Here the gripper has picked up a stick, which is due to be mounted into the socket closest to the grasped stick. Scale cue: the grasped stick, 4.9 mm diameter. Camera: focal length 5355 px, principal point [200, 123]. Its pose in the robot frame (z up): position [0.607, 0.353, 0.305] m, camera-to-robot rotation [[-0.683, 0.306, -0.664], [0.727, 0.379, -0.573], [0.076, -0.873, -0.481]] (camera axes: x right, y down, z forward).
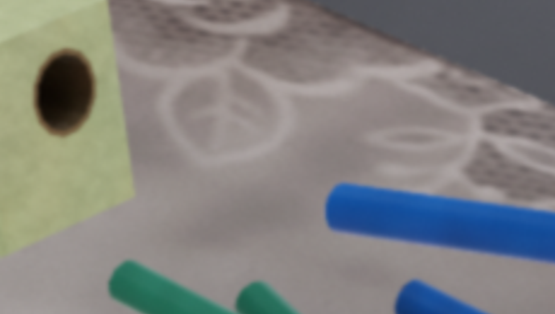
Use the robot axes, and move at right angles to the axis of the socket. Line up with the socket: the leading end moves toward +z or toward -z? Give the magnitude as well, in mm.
+z, 8.4 mm

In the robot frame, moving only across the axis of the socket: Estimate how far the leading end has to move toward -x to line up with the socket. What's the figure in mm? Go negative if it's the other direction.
-3.6

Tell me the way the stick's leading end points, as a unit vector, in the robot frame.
[0.09, -0.96, -0.27]

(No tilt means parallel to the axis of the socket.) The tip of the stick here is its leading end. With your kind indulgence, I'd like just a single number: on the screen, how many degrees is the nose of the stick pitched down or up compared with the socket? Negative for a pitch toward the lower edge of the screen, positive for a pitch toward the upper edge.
-2°

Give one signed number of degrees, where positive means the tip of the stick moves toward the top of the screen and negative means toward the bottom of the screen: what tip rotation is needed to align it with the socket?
2

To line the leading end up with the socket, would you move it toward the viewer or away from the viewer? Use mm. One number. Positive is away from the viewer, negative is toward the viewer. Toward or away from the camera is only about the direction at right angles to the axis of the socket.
-7.0

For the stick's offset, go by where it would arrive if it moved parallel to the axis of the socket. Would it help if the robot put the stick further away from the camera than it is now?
No

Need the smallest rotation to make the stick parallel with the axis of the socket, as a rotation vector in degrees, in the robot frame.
[0, 1, -5]

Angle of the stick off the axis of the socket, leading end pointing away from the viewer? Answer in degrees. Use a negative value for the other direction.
-5

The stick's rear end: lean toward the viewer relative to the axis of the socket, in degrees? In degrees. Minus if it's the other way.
-5

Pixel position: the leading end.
[337, 207]

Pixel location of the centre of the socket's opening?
[64, 92]

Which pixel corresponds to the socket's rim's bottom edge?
[58, 130]

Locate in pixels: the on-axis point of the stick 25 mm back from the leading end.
[553, 238]

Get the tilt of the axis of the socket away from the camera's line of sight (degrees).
45°

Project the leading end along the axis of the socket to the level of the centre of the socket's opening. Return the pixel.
[102, 165]

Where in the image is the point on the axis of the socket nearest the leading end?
[300, 131]

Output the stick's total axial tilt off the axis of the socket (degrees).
5°
